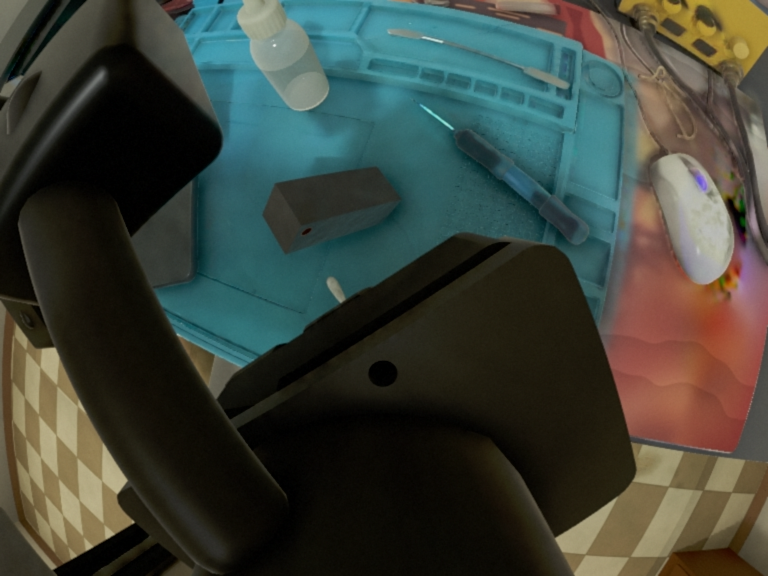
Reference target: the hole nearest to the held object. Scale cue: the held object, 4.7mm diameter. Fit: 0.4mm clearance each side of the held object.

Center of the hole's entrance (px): (306, 231)
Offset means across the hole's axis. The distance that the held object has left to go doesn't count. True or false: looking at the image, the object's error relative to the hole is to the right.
False
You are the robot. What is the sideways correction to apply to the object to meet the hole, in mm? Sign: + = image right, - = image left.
+3 mm
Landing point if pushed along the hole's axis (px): (302, 235)
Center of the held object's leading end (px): (328, 277)
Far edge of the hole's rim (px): (307, 233)
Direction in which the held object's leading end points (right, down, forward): [-0.53, -0.84, 0.15]
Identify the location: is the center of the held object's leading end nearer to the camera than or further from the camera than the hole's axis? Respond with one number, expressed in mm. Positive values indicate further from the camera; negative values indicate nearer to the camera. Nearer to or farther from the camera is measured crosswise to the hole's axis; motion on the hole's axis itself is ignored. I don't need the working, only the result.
2
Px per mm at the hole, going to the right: 2.1
